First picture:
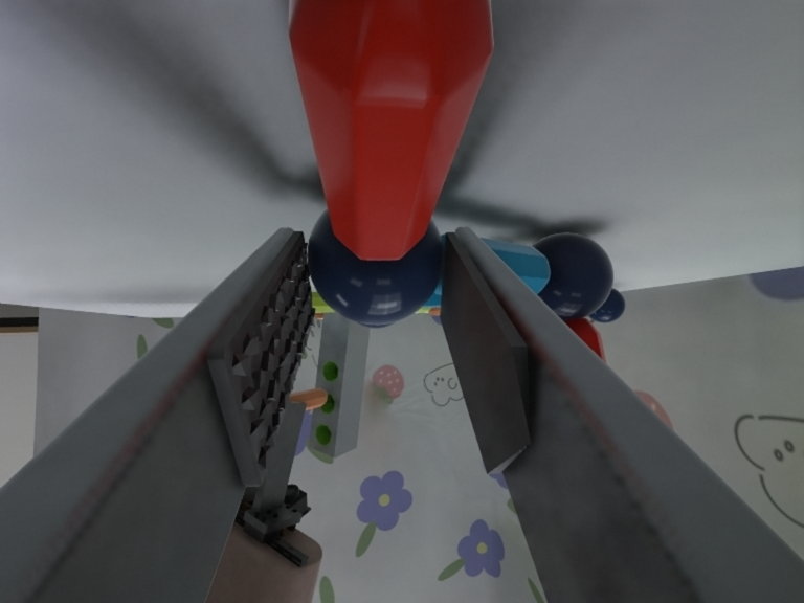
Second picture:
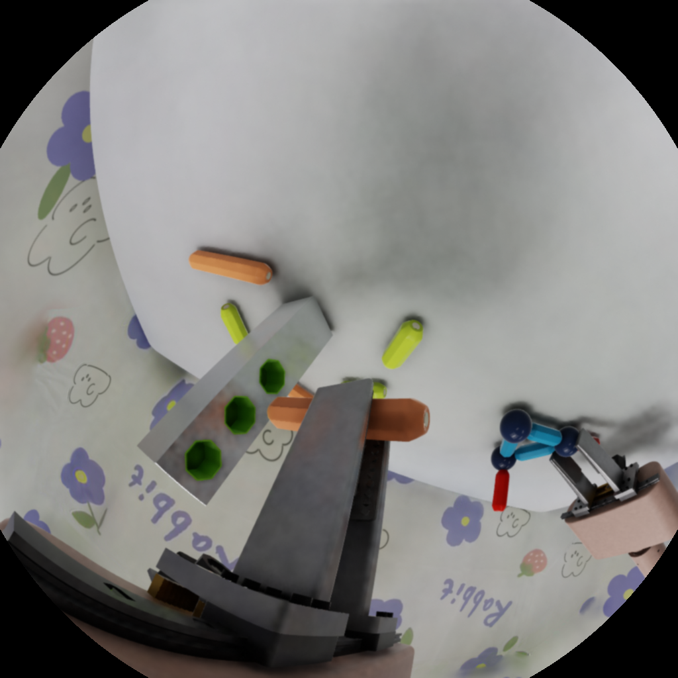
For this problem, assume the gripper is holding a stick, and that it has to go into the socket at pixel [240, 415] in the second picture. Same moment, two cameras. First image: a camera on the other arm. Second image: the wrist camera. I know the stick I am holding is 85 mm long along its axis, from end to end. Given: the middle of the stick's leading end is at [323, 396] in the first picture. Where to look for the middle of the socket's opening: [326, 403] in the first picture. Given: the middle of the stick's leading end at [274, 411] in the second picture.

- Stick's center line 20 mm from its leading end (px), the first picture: [309, 399]
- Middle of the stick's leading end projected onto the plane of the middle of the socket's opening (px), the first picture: [333, 393]
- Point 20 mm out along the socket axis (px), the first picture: [313, 406]
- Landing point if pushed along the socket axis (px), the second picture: [258, 409]
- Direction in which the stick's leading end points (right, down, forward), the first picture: [0.52, 0.06, 0.85]
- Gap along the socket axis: 13.9 mm
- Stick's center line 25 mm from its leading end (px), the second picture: [308, 414]
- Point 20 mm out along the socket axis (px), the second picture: [263, 419]
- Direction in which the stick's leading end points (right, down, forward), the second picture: [-0.83, 0.11, 0.55]
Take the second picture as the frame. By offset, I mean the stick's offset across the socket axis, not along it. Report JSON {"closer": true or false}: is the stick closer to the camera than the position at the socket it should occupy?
{"closer": false}
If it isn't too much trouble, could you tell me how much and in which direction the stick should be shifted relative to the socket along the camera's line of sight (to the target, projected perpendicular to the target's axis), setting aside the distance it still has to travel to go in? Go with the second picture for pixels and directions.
12.8 mm toward the camera
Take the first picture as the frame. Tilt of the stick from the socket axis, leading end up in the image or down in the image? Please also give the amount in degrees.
0°
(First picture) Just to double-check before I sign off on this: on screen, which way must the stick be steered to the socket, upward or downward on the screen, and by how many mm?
Downward, 7.7 mm
